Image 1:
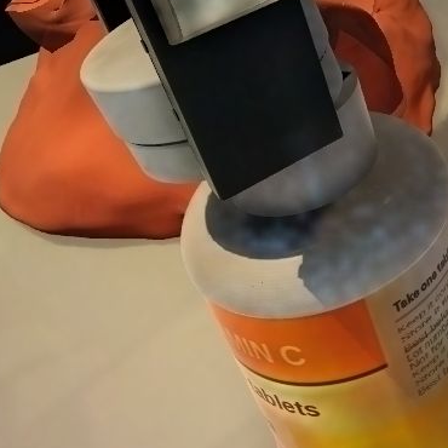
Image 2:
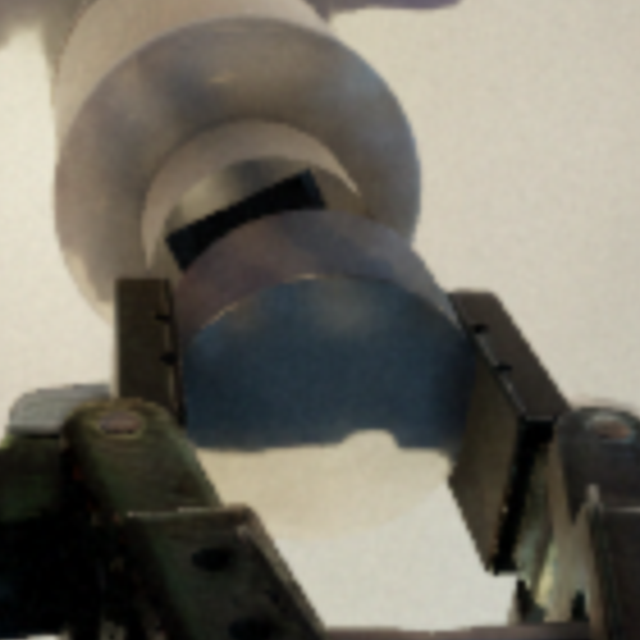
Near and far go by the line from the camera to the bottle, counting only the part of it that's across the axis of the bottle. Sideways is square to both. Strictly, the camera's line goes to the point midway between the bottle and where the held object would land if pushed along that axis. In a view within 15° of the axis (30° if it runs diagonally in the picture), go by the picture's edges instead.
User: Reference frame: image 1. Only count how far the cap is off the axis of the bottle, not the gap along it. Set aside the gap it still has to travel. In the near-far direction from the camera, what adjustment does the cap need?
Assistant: Move it farther from the camera.
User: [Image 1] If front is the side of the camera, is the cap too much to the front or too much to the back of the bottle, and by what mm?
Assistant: Too much to the front, 7.3 mm.
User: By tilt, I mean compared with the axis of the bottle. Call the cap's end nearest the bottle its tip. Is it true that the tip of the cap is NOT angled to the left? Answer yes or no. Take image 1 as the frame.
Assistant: yes
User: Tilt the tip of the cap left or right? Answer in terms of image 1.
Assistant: Left
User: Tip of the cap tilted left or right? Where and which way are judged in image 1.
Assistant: Right
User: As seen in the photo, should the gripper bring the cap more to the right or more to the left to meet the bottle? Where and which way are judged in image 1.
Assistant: It should bring it more to the right.
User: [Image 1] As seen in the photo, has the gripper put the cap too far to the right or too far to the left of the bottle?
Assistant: It has put it too far to the left.
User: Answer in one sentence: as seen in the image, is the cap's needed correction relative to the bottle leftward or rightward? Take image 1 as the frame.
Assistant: Its needed correction is rightward.
